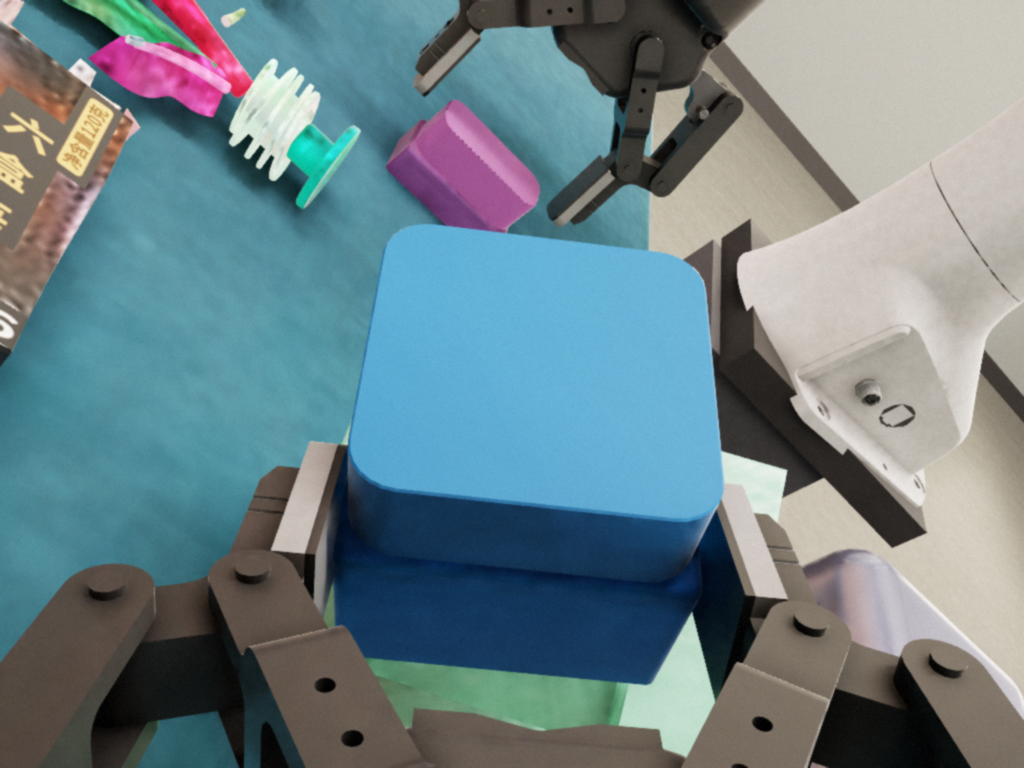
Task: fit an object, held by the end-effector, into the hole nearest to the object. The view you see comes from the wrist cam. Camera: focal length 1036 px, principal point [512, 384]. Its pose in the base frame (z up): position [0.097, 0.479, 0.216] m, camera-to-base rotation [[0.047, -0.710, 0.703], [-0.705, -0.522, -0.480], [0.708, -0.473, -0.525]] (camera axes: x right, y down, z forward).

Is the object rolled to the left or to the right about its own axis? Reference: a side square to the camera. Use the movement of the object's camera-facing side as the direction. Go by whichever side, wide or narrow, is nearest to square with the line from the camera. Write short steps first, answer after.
Across its leading end, its midline runs from [357, 515] to [649, 546]
Square to the camera, that would run from [361, 499] to [649, 563]
So it's rolled about 7° to the right
Final answer: right
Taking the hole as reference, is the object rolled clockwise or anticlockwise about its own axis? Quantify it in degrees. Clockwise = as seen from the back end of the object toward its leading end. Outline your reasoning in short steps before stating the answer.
Across its leading end, its midline runs from [357, 515] to [649, 546]
Matched to the hole, that would run from [365, 488] to [647, 575]
So it's rolled about 13° anticlockwise
Final answer: 13° anticlockwise
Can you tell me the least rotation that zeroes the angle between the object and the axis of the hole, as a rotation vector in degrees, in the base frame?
[-3, -9, 7]
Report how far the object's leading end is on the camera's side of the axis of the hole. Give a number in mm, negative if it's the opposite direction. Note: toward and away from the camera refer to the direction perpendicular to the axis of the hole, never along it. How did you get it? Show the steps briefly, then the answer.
Leading end at [504, 531], hole at [511, 568]
Gap along the axis ≈ 23.1 mm
Pushed straight in, it lands at [500, 563]
Its miss has a component of 2.5 px further from the camera
Scale that way ≈ 4.0 px/mm
Offset = 2.5 / 4.0 = 0.6 mm
Final answer: -0.6
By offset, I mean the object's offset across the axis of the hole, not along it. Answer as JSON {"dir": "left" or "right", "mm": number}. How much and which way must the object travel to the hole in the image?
{"dir": "right", "mm": 2.8}
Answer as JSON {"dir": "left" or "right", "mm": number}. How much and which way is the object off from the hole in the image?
{"dir": "left", "mm": 2.8}
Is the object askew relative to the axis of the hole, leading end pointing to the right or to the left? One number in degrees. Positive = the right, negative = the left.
-3
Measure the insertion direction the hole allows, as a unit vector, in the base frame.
[0.29, -0.63, -0.72]
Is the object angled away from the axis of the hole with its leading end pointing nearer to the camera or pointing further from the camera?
nearer
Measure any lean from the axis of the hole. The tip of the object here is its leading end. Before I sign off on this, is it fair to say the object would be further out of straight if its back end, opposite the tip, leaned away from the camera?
Yes
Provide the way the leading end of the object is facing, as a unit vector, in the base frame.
[0.09, -0.61, -0.78]
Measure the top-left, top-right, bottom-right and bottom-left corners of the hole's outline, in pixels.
[424, 410], [677, 484], [612, 750], [329, 660]
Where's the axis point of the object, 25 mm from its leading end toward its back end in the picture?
[518, 468]
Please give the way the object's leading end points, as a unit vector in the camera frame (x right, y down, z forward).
[-0.12, 0.62, 0.77]
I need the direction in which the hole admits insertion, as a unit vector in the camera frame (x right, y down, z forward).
[-0.05, 0.46, 0.88]
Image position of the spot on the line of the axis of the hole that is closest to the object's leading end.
[516, 535]
